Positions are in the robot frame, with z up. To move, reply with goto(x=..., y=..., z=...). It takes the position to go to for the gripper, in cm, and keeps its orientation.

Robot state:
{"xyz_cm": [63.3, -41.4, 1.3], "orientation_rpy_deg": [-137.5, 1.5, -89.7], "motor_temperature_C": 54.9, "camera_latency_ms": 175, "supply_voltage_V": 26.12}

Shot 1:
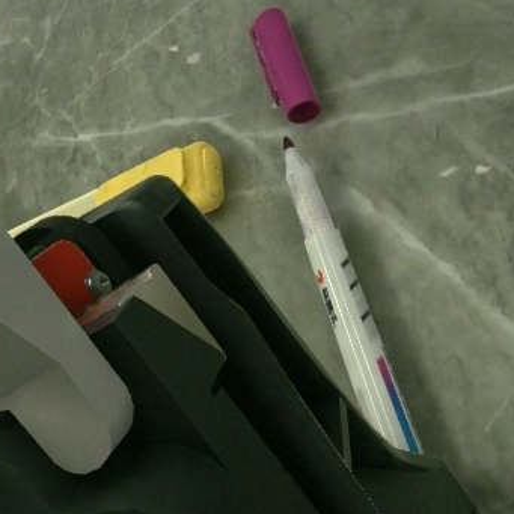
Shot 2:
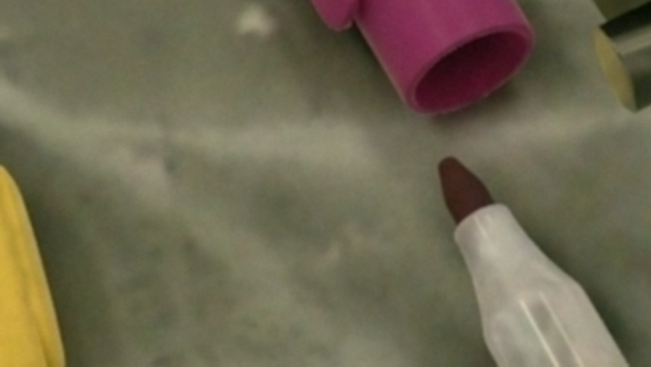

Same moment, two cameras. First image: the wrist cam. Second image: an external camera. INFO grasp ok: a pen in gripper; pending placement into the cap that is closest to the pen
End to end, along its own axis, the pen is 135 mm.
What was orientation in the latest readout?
[-137.5, 1.5, -89.7]
